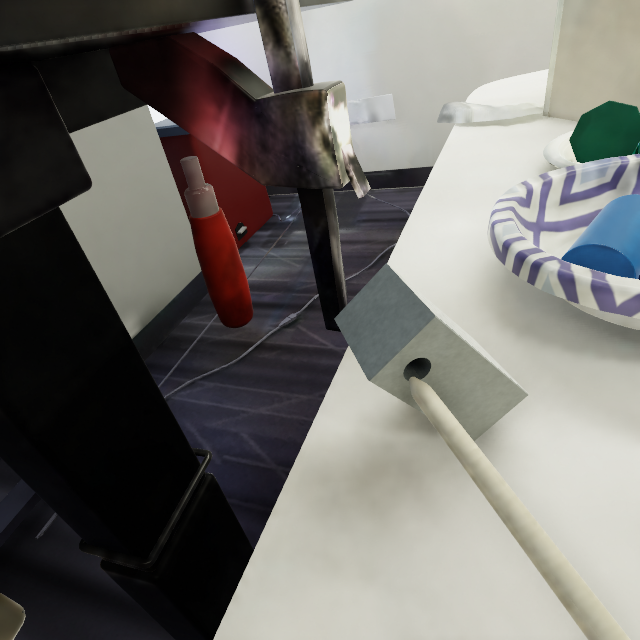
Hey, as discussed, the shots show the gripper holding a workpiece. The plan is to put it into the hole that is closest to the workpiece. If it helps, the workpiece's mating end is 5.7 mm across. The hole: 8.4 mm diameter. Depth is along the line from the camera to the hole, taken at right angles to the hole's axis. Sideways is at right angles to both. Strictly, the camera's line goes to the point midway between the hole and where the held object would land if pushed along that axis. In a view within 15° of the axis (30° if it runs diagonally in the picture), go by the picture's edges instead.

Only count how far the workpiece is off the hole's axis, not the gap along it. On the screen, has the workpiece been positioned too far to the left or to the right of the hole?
It has been positioned too far to the left.
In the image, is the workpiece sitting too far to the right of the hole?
No
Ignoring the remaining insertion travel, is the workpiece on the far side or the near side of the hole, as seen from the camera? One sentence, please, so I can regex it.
It is on the far side.
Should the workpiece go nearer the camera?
Yes
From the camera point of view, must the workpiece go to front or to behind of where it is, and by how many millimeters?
To front, 1.2 mm
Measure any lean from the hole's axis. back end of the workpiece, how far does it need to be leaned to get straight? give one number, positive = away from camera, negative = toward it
-7°
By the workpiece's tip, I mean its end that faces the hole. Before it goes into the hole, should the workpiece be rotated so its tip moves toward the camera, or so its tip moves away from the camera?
It should be rotated so its tip moves away from the camera.
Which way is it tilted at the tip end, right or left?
left
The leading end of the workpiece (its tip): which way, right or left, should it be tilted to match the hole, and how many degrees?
Right, 2°
